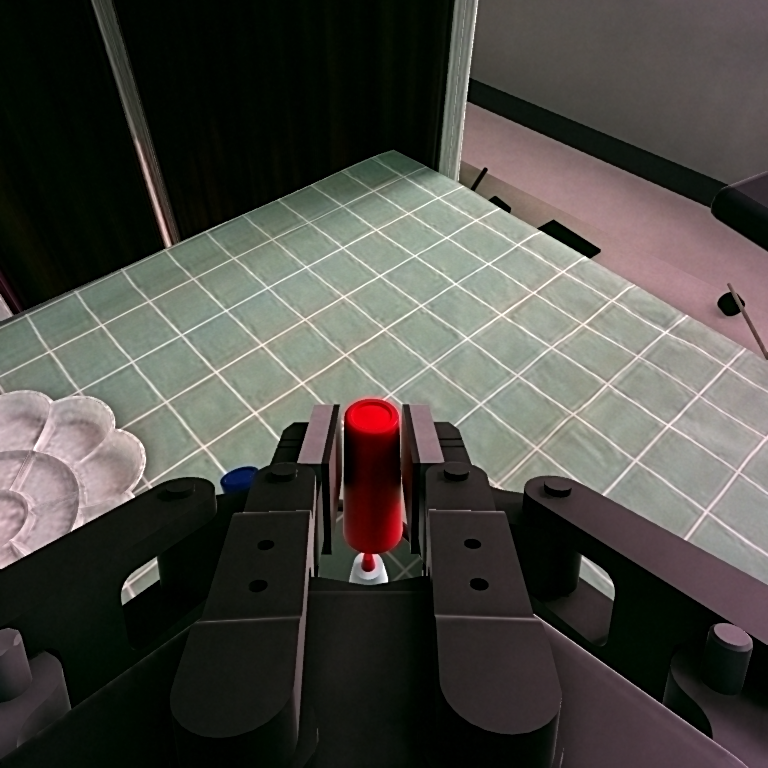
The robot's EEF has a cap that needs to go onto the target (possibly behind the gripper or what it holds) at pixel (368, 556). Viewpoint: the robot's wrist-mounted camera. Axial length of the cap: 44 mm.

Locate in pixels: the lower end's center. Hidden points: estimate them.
(372, 529)
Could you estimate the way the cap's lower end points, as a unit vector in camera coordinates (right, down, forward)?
[-0.01, 0.78, 0.63]
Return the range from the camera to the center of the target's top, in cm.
20.4 cm
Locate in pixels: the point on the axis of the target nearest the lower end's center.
(366, 517)
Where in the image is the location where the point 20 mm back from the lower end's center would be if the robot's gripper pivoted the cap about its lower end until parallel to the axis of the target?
(372, 494)
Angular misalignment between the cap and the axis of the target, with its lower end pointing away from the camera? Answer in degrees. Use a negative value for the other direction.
-11
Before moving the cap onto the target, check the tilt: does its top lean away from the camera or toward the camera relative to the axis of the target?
Away
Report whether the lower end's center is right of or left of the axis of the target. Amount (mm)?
Right, 1.6 mm
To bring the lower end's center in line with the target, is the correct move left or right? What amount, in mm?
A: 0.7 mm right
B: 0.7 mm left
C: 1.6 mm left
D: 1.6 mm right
C
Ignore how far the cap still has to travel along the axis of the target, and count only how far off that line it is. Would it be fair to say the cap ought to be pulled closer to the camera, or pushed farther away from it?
pushed
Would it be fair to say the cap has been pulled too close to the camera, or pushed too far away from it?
pulled
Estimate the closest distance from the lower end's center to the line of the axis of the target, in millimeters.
4.4 mm
